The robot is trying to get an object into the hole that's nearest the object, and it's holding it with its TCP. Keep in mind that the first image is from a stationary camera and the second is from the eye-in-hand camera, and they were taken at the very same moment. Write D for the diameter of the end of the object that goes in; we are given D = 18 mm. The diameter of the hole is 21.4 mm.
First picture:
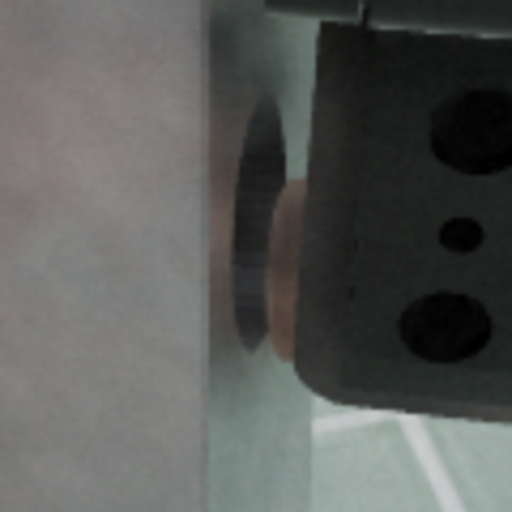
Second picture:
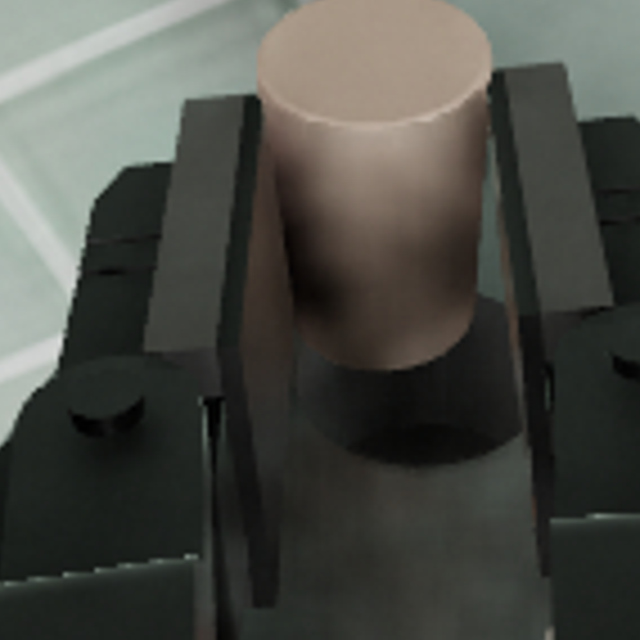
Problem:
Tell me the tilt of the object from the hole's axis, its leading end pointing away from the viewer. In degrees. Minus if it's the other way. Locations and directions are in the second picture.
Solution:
1

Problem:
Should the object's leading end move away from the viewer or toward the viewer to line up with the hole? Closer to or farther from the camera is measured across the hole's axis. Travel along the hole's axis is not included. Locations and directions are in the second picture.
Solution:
toward

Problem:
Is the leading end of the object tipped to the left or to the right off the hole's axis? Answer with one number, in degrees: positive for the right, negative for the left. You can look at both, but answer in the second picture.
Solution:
0

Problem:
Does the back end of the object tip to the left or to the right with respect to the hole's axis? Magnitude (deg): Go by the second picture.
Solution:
0 degrees

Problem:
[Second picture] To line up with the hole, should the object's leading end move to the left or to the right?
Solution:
right
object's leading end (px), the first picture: [283, 270]
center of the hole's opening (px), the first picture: [260, 225]
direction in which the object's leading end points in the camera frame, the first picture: [-0.96, -0.09, 0.28]
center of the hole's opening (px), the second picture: [423, 371]
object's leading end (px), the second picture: [383, 308]
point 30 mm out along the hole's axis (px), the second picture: [416, 78]
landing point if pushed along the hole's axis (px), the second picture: [383, 316]
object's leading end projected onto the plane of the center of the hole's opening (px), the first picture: [273, 269]
